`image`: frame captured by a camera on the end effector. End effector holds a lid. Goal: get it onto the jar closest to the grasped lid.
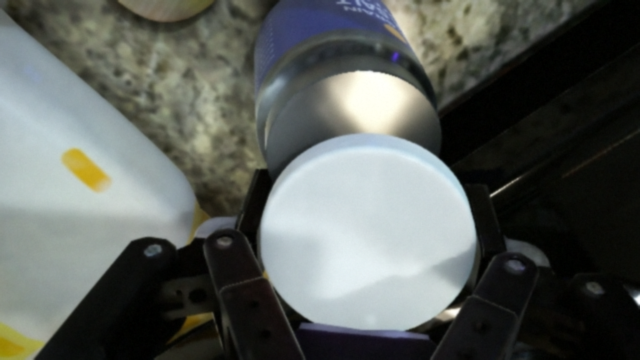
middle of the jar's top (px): (355, 153)
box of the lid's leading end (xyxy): [264, 132, 471, 315]
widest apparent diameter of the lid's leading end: 207 px
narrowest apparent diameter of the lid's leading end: 182 px
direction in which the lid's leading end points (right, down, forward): [0.08, -0.41, 0.91]
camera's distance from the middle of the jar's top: 17.2 cm
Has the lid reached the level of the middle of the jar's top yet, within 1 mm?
no
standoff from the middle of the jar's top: 18.1 mm
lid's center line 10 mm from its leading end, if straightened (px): (372, 253)
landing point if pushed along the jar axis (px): (356, 196)
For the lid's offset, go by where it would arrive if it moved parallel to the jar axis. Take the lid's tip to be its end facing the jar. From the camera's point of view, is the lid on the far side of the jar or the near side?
The far side
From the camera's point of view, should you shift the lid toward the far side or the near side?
The near side
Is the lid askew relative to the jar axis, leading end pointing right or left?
right
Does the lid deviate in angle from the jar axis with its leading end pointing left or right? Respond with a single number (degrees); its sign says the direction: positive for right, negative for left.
+7
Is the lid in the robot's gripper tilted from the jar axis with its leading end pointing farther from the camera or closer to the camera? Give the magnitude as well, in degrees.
farther, 15°
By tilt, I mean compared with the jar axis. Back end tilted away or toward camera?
toward
